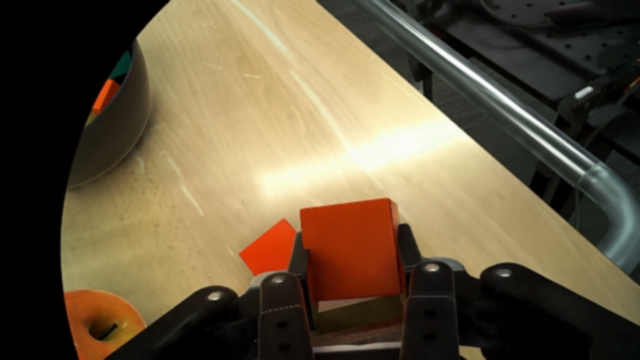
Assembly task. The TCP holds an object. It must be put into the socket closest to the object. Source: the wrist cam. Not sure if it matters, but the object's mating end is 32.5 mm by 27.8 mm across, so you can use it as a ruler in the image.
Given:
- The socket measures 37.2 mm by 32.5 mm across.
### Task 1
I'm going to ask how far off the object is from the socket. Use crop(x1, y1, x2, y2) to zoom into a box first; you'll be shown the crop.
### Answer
crop(240, 120, 480, 360)
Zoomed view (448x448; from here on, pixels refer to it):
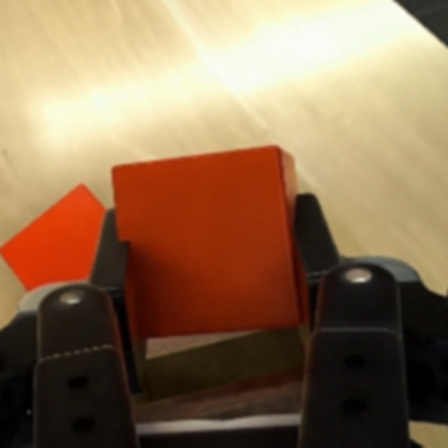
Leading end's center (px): [225, 325]
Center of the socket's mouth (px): [215, 362]
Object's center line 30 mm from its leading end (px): [208, 172]
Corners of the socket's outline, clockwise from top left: [140, 360], [296, 322], [306, 364], [120, 409]
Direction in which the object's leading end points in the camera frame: [0.11, 0.98, -0.14]
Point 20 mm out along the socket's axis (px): [189, 271]

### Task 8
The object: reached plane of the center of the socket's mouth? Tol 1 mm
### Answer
No
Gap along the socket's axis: 10.3 mm
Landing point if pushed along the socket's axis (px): [239, 376]

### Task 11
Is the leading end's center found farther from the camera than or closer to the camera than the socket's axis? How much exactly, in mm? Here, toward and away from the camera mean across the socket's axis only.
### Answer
Closer, 13.8 mm

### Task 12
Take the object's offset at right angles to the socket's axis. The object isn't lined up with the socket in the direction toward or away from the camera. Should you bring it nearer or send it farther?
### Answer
Farther

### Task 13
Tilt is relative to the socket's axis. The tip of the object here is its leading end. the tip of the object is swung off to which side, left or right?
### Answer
left

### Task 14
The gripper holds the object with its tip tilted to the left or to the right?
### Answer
The tip is tilted to the left.

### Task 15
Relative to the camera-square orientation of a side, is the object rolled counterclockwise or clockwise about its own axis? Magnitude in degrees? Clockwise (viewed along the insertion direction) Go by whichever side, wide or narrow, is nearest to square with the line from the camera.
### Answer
Clockwise, 10.5°

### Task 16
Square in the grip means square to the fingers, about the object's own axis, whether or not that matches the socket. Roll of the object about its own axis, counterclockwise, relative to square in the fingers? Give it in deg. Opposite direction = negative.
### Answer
-9.5

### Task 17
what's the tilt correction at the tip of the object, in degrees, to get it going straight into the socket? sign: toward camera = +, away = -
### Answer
-7.3°

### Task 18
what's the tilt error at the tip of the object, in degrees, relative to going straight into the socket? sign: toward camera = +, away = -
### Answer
+7.3°

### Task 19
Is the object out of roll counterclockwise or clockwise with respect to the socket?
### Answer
Clockwise

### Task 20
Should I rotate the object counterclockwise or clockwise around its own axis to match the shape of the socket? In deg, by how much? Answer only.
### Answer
Counterclockwise, 6.8°
